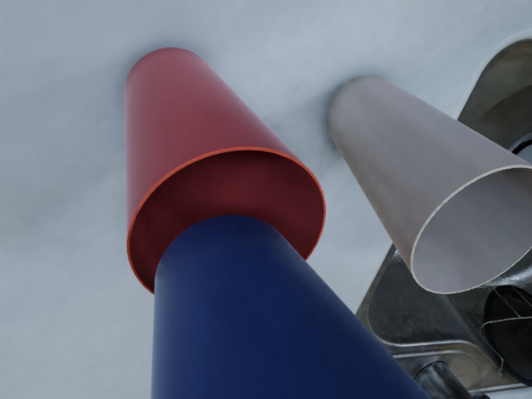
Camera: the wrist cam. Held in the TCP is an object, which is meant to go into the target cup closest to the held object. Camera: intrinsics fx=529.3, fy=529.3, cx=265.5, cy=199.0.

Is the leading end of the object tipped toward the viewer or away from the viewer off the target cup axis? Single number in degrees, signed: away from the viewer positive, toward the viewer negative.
12.0
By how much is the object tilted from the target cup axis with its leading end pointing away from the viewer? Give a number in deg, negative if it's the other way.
12.0
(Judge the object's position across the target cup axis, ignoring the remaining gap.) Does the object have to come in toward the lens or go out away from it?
in
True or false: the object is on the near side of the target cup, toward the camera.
False
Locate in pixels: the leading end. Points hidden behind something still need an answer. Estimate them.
(225, 274)
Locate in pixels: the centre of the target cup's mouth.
(231, 235)
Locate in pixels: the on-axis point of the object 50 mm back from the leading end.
(253, 350)
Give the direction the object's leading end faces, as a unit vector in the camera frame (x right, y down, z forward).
[-0.27, -0.41, 0.87]
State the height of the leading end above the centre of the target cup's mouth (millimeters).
13.8 mm
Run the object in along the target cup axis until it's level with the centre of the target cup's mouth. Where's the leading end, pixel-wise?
(217, 253)
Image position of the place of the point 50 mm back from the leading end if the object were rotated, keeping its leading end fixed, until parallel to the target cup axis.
(260, 369)
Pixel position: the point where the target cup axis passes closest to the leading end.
(239, 256)
